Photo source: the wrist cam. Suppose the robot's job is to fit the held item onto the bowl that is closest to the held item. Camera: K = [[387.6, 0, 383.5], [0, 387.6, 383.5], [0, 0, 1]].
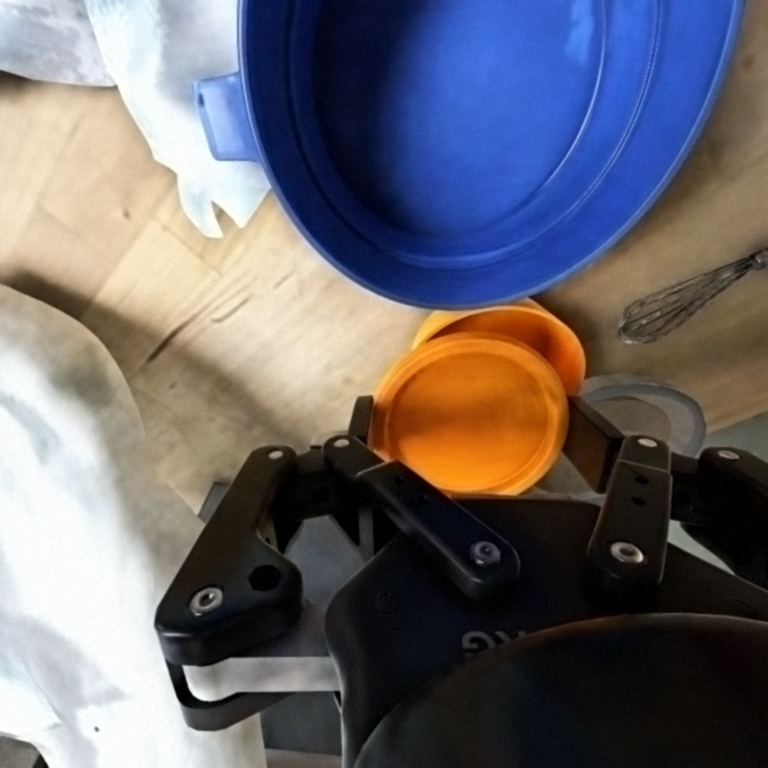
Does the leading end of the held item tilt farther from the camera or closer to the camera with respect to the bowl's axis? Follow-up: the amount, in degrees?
Farther, 14.9°
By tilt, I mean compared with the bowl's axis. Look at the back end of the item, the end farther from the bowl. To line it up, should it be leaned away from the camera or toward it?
Away
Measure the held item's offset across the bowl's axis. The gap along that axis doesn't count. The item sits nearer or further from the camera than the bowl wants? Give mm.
Further, 4.2 mm.
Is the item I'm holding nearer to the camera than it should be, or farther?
It's farther than it should be.
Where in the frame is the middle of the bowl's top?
[491, 384]
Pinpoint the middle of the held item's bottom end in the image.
[466, 424]
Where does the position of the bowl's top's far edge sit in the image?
[502, 443]
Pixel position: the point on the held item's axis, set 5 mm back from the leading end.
[468, 430]
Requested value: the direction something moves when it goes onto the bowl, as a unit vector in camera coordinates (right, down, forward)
[0.04, -0.62, 0.78]
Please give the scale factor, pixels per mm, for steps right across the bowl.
2.4
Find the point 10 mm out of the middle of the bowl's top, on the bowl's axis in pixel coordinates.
[495, 400]
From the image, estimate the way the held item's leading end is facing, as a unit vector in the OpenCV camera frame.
[0.03, -0.39, 0.92]
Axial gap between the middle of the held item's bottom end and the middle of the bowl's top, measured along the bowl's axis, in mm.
16.0 mm
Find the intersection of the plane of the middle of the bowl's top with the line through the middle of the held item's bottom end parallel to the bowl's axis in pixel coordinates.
[462, 398]
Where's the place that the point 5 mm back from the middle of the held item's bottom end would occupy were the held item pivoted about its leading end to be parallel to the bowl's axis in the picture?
[468, 432]
